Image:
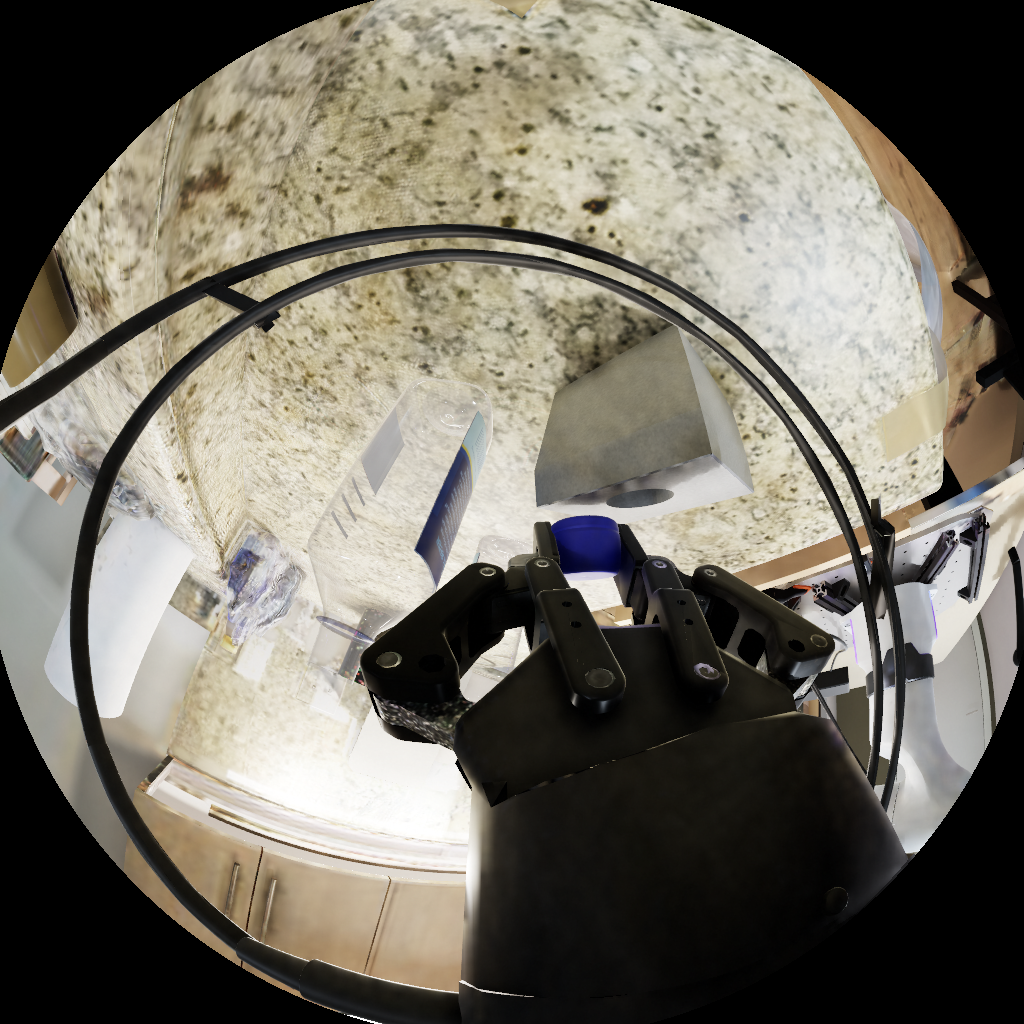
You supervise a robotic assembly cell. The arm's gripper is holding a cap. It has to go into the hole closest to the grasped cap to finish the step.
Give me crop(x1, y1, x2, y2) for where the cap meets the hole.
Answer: crop(470, 400, 740, 670)
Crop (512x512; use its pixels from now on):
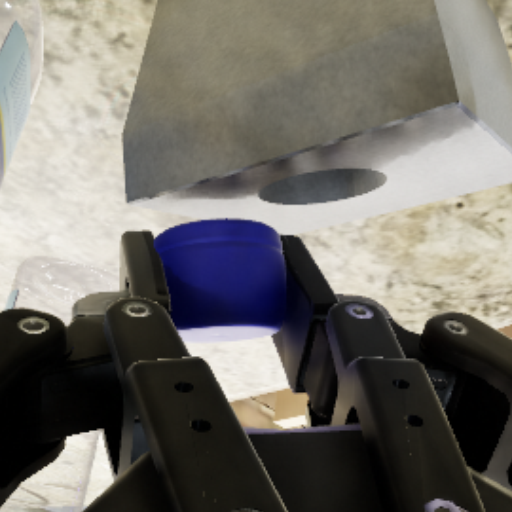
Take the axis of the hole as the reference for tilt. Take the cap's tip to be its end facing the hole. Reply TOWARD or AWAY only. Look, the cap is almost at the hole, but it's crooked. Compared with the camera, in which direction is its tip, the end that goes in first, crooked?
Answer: AWAY
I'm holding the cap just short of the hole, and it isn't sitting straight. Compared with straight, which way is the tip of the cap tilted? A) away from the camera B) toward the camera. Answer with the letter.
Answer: A
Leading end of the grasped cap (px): (215, 235)
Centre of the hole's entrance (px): (322, 188)
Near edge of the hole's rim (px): (326, 169)
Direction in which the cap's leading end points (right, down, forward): [-0.01, -0.95, 0.32]
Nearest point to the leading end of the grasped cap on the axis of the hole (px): (328, 228)
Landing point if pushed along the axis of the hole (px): (211, 194)
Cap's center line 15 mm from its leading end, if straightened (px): (220, 299)
